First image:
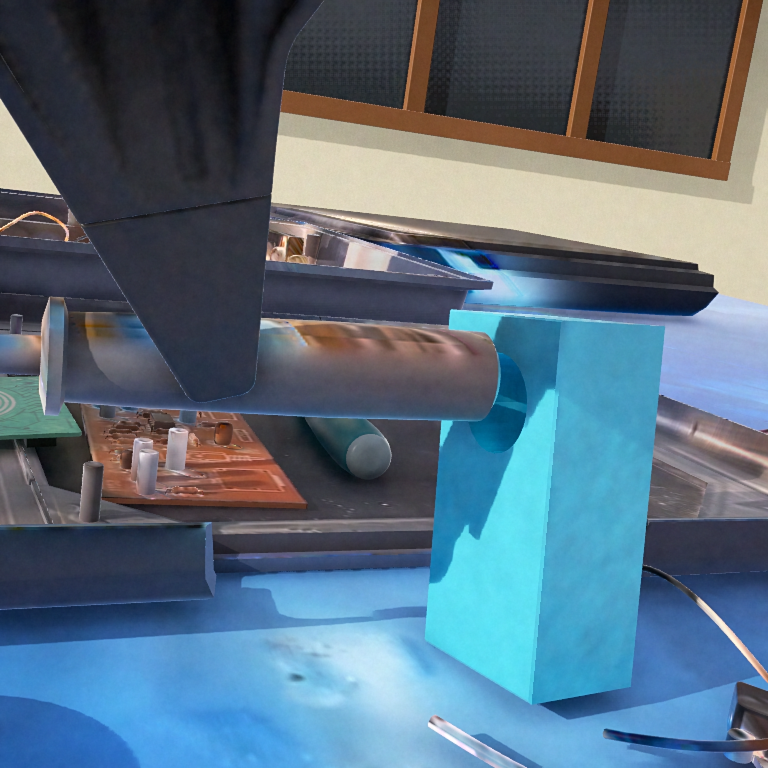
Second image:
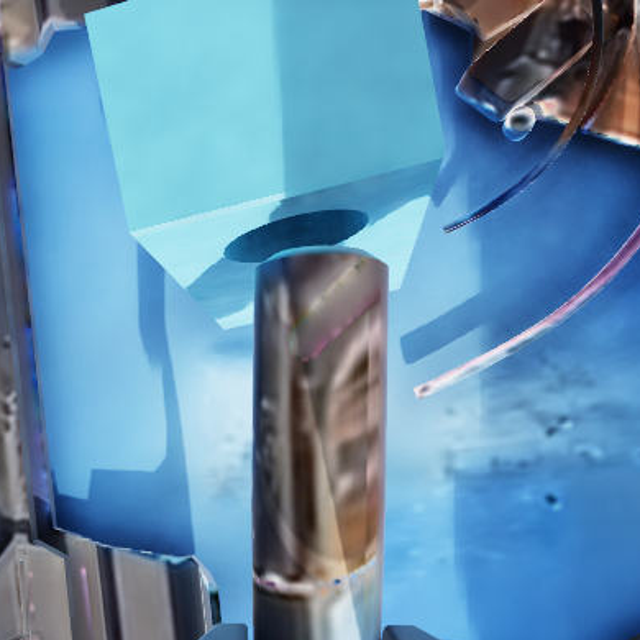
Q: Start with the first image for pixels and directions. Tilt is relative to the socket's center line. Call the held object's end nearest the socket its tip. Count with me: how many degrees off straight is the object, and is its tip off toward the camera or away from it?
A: 12 degrees, toward the camera.
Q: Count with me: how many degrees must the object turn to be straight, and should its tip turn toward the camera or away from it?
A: 12 degrees, away from the camera.
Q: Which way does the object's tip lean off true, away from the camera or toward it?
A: Toward
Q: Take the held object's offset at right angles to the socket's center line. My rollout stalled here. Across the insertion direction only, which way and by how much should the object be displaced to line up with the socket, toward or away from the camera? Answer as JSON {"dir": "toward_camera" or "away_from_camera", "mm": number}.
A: {"dir": "away_from_camera", "mm": 3.3}
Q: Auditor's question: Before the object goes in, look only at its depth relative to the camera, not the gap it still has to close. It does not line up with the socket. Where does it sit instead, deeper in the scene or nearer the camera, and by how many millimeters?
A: Nearer the camera, 3.3 mm
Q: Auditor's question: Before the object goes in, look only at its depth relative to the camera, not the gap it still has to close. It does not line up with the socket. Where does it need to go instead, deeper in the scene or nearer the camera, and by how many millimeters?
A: Deeper in the scene, 3.3 mm
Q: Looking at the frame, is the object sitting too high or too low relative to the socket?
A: Too high
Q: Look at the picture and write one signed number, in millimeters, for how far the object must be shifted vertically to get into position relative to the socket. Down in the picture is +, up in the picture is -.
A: +5.0 mm
